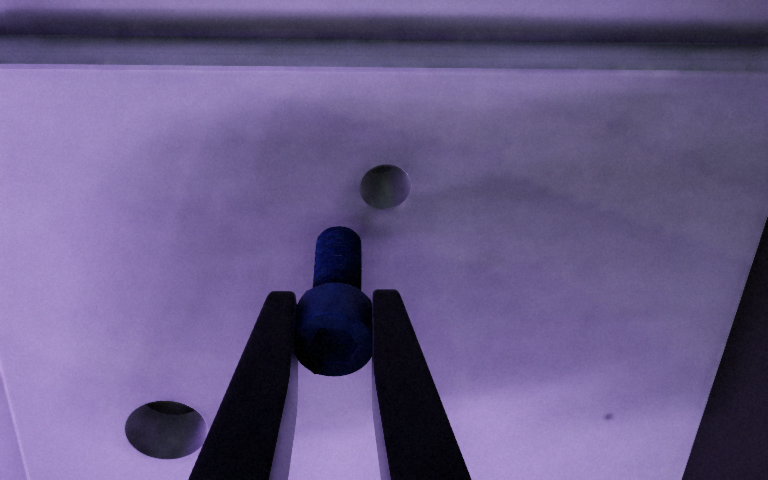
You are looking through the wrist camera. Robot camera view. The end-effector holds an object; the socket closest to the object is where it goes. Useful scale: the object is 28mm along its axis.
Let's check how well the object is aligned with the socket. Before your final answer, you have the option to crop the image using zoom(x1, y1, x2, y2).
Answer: zoom(180, 140, 460, 420)
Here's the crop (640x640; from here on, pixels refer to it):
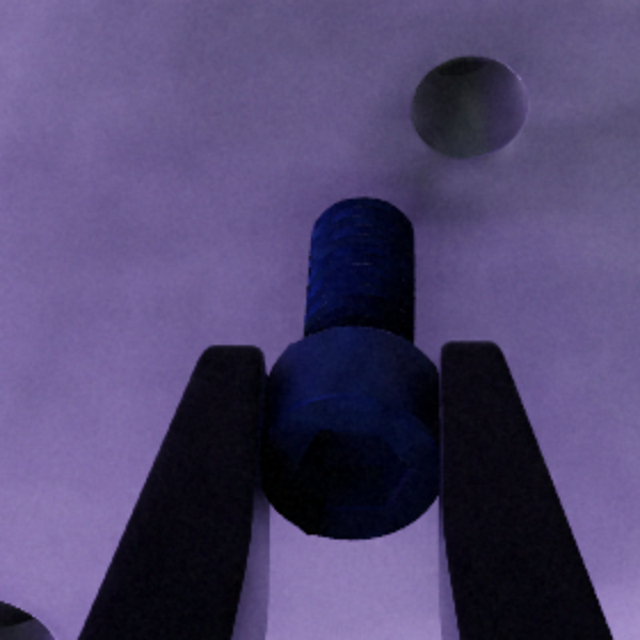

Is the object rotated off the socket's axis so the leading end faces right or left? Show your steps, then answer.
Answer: Leading end at (362, 236)
20 mm back along its center line: (354, 390)
If it were straight, that would be at (376, 390)
The difference has a component of 21.5 px left
At about 14.33 px/mm, that's 21.5 / 14.33 = 1.5 mm
Its tail end leans asin(1.5 / 20) = 4° that way, so its leading end points right
=> Right

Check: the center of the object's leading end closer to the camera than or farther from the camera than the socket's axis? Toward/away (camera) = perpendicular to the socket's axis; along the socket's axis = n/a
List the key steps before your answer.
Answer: Leading end at (362, 236), socket at (469, 108)
Gap along the axis ≈ 5.7 mm
Pushed straight in, it lands at (359, 198)
Its miss has a component of 74.1 px farther from the camera
Scale that way ≈ 10.8 px/mm
Offset = 74.1 / 10.8 = 6.9 mm
=> Farther
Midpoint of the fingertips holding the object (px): (338, 369)
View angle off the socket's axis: 29°
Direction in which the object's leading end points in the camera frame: [-0.01, -0.54, 0.84]
